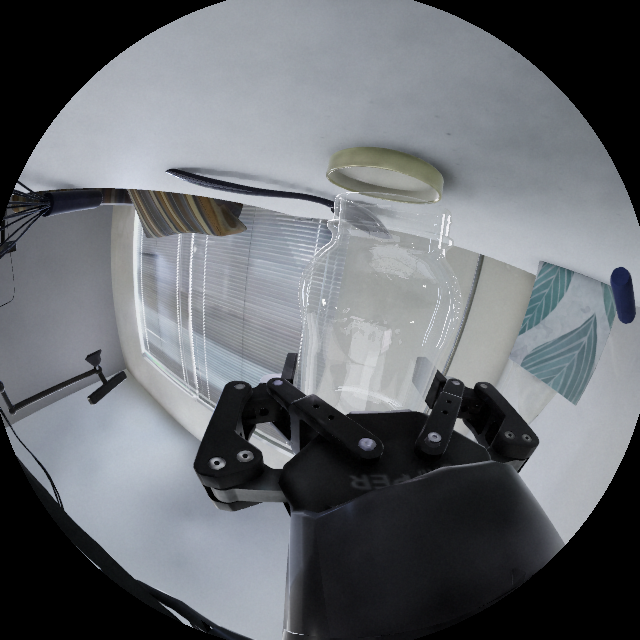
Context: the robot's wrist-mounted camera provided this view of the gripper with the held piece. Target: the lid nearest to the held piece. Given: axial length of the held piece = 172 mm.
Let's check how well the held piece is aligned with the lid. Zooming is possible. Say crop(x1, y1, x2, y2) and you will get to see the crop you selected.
crop(250, 80, 630, 460)
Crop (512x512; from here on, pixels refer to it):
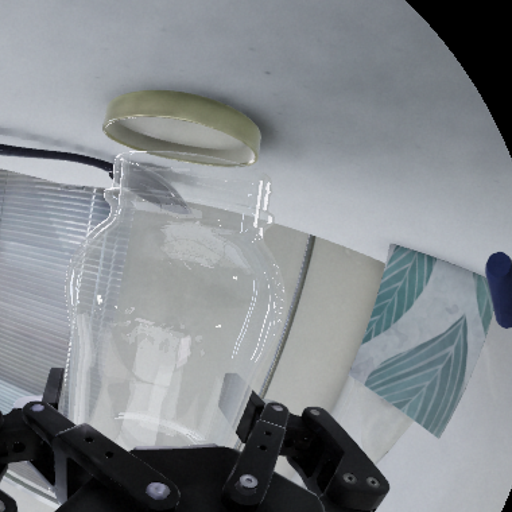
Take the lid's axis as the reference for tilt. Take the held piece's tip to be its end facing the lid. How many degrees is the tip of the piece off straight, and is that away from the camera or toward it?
4°, toward the camera
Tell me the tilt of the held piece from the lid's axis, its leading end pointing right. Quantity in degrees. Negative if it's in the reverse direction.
-4
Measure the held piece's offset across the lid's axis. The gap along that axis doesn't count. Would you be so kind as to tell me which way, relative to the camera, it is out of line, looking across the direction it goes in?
Toward the camera
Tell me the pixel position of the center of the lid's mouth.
[180, 144]
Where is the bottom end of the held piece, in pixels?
[193, 166]
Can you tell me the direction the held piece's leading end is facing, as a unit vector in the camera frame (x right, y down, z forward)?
[0.07, -0.92, -0.39]
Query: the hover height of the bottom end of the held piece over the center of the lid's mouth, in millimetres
11
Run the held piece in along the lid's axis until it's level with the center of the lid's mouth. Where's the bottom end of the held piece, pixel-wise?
[198, 138]
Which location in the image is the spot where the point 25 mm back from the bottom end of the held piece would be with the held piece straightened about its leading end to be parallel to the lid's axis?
[182, 229]
